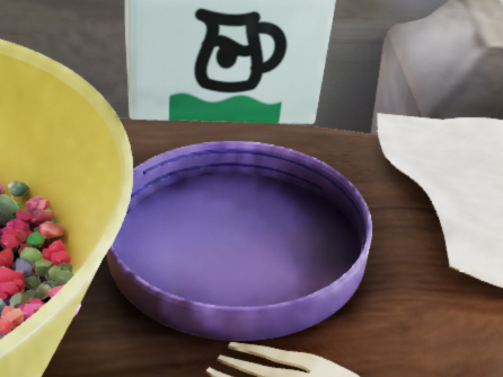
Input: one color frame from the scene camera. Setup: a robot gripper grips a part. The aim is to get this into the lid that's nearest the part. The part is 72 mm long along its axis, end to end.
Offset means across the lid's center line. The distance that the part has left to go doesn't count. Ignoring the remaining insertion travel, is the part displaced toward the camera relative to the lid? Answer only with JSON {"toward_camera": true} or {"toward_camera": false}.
{"toward_camera": true}

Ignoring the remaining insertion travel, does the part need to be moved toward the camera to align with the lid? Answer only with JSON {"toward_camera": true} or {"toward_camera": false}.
{"toward_camera": false}

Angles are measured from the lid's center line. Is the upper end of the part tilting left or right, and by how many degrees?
Right, 4 degrees

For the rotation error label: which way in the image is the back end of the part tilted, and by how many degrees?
Right, 4°

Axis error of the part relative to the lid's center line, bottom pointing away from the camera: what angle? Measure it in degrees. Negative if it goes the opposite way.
0

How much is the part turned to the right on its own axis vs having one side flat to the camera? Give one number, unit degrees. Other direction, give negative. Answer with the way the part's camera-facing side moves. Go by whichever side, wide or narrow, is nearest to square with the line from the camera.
7
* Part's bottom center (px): [215, 76]
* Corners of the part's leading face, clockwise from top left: [125, 31], [287, 39], [315, 125], [127, 121]
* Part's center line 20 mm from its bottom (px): [219, 12]
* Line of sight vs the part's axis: 61°
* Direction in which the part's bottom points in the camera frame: [-0.15, 0.73, 0.67]
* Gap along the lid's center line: 0.0579 m
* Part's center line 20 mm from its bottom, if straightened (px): [214, 12]
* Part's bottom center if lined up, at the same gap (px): [241, 65]
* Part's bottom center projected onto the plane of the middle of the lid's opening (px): [216, 227]
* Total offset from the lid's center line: 0.0106 m
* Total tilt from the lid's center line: 4°
